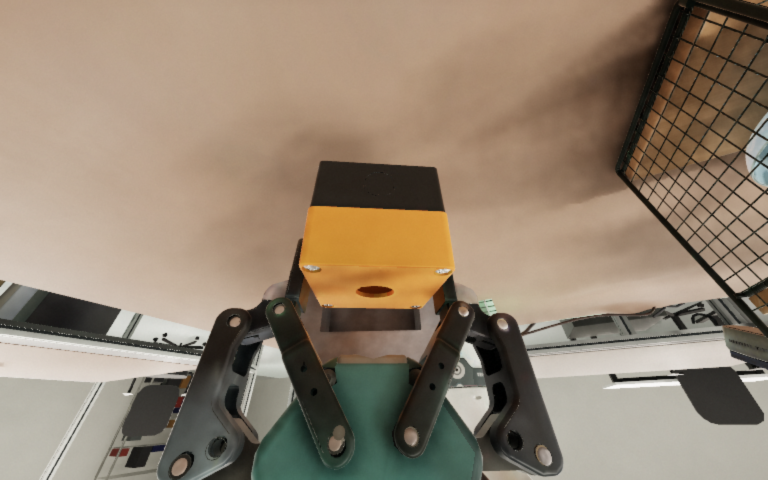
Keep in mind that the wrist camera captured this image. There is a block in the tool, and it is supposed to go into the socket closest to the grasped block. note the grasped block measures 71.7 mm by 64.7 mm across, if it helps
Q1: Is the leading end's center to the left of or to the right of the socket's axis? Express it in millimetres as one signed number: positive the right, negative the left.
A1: 3
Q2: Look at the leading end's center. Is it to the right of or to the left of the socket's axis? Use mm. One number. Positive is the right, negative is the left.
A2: 3
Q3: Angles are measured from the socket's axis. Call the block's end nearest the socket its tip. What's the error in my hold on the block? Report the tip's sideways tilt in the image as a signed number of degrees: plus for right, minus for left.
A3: -3.8°
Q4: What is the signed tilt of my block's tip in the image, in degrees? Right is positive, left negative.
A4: -3.8°
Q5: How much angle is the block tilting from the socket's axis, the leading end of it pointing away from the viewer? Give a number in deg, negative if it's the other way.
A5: 6.5
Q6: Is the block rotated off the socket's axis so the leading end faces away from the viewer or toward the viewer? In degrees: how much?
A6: 6.5° away
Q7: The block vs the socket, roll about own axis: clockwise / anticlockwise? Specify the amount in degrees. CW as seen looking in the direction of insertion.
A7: 0.5° clockwise
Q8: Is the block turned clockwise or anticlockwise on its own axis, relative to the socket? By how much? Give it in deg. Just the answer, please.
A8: 0.5° clockwise
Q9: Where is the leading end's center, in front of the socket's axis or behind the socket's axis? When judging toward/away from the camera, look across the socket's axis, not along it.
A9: Behind
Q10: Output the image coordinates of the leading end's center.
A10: (372, 266)
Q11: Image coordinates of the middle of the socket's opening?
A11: (371, 287)
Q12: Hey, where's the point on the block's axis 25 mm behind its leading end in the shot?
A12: (374, 252)
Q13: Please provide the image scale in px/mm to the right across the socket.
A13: 1.2
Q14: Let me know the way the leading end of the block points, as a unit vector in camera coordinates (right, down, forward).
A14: [-0.08, 0.49, 0.87]
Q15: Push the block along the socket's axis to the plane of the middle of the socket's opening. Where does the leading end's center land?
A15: (373, 280)
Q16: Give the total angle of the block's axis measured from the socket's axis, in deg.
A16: 7.5
